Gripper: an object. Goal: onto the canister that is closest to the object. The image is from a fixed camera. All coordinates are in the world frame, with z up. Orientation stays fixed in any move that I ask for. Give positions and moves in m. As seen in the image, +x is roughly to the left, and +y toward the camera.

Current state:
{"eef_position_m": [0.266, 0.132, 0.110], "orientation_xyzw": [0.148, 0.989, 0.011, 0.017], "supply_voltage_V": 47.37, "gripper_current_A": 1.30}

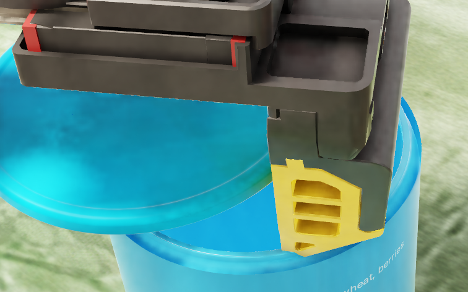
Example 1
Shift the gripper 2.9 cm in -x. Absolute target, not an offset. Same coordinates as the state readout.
[0.237, 0.132, 0.110]
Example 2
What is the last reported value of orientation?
[0.148, 0.989, 0.011, 0.017]
